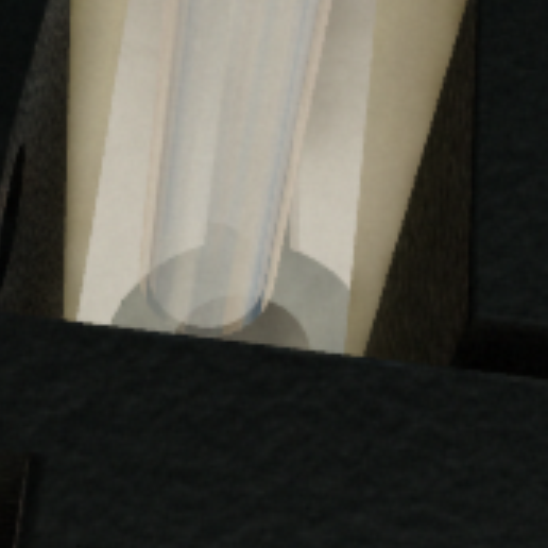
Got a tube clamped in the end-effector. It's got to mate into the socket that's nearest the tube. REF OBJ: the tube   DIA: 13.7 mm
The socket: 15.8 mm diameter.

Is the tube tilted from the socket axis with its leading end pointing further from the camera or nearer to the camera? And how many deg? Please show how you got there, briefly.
If it were straight, the tube would be seen about 29° from end-on
It's seen about 24° from end-on
Its back end leans 29 - 24 = 5° nearer to the camera, so its leading end points further from the camera
Answer: 5° further

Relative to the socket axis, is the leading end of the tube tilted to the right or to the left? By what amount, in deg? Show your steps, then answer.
Leading end at [206, 274]
30 mm back along its center line: [226, 138]
If it were straight, that would be at [195, 113]
The difference has a component of 29.5 px to the right
At about 11.08 px/mm, that's 29.5 / 11.08 = 2.7 mm
Its back end leans asin(2.7 / 30) = 5° that way, so its leading end points to the left
Answer: 5° left

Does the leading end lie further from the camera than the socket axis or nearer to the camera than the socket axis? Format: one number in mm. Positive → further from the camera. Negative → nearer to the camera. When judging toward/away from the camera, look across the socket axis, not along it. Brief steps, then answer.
Leading end at [206, 274], socket at [239, 357]
Gap along the axis ≈ 25.8 mm
Pushed straight in, it lands at [214, 389]
Its miss has a component of 30.1 px nearer to the camera
Scale that way ≈ 8.09 px/mm
Offset = 30.1 / 8.09 = 3.7 mm
Answer: -3.7

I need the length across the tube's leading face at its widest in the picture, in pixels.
136

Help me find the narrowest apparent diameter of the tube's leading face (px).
123

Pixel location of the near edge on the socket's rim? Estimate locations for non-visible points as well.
[243, 422]

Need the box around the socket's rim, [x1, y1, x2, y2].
[167, 294, 311, 422]

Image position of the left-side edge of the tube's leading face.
[138, 276]

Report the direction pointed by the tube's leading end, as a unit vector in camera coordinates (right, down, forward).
[-0.02, 0.37, 0.93]

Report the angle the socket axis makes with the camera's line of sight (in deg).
27

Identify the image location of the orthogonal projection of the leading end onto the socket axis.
[233, 241]
